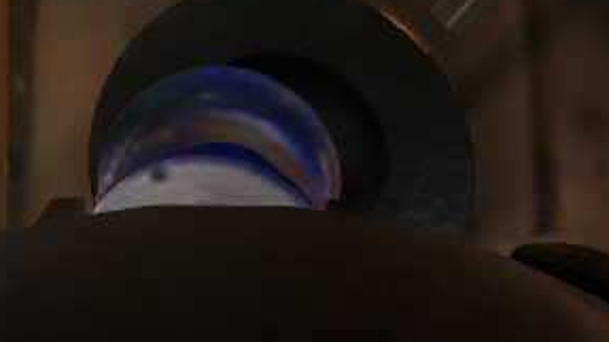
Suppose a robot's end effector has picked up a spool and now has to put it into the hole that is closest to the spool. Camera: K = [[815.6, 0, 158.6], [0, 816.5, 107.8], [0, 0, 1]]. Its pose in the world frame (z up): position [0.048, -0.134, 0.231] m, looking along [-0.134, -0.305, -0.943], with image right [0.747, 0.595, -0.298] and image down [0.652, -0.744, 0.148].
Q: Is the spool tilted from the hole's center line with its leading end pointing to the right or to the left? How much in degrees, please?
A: Left, 13°
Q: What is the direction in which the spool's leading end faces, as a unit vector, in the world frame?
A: [-0.25, -0.05, -0.97]
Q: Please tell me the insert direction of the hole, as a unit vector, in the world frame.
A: [0.00, 0.00, -1.00]
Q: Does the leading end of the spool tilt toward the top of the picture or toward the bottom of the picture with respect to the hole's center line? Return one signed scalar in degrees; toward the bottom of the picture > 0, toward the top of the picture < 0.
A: -6
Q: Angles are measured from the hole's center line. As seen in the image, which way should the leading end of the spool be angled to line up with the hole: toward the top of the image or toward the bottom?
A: bottom
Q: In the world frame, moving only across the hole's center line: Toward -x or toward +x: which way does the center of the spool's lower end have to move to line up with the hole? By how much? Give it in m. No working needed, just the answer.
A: +x, 0.0071 m
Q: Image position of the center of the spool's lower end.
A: [213, 190]
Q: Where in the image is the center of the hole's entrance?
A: [267, 174]
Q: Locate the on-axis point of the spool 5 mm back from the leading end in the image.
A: [213, 198]
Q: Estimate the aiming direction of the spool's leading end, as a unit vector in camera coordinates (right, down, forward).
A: [0.07, -0.26, 0.96]
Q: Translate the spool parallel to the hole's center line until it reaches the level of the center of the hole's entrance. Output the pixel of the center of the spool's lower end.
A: [230, 172]
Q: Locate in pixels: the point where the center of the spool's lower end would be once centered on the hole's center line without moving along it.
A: [253, 192]
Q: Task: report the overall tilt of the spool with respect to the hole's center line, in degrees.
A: 15°
